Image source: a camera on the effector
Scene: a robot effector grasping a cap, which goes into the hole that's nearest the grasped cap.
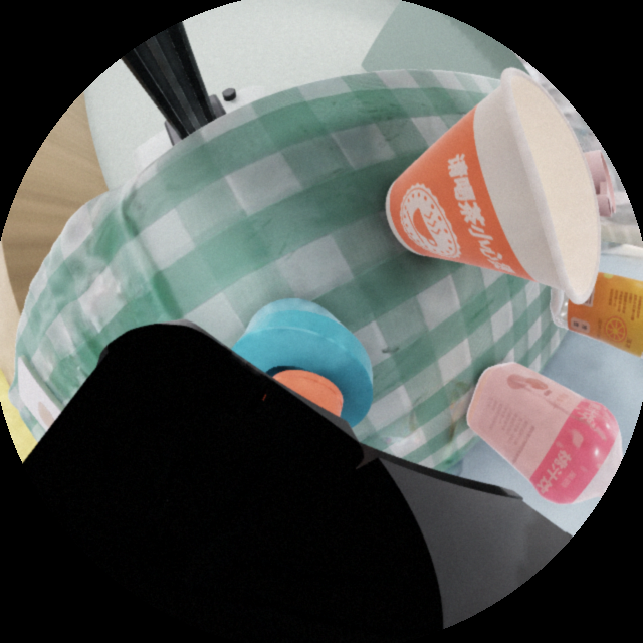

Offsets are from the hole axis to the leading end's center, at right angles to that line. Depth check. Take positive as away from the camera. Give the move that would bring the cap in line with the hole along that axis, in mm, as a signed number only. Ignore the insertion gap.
+4
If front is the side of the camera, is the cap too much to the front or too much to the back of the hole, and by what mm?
Too much to the front, 4 mm.
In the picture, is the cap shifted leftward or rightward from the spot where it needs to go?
It's shifted rightward.
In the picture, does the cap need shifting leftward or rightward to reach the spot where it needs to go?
It needs shifting leftward.
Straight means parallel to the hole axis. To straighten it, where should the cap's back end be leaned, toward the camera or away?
It should be leaned toward the camera.
